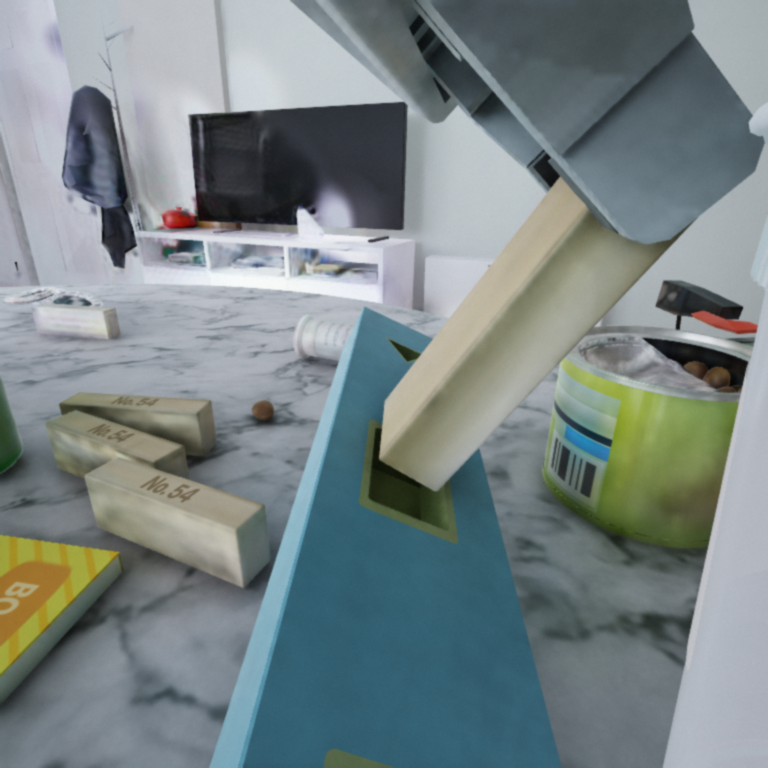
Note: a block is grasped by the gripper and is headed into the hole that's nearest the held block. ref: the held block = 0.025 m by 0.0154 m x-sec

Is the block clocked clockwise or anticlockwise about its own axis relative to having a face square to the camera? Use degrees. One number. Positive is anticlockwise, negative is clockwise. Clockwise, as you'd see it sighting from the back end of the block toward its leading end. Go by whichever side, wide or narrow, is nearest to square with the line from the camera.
22
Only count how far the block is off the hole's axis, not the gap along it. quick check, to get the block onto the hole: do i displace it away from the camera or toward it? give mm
toward the camera, 8.0 mm
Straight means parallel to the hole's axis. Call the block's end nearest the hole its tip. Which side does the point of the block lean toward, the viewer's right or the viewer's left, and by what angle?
The viewer's left, 9°
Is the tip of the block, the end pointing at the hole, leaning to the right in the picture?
No
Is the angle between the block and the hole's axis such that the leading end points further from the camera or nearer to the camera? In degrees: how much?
0°
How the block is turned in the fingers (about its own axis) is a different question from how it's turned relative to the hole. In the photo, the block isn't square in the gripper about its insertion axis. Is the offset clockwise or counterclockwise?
Counterclockwise
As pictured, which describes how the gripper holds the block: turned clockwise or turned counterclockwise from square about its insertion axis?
It's held turned counterclockwise from square.
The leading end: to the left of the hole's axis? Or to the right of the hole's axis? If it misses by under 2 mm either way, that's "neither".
left
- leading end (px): [407, 443]
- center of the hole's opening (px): [408, 474]
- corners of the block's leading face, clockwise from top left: [383, 401], [432, 430], [436, 494], [377, 460]
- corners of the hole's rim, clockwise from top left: [375, 426], [440, 454], [449, 532], [368, 499]
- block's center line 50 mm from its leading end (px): [556, 270]
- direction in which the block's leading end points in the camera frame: [-0.55, 0.72, 0.42]
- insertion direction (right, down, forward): [-0.43, 0.81, 0.40]
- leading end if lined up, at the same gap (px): [412, 467]
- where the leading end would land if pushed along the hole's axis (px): [404, 450]
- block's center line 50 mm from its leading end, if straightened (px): [523, 248]
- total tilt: 9°
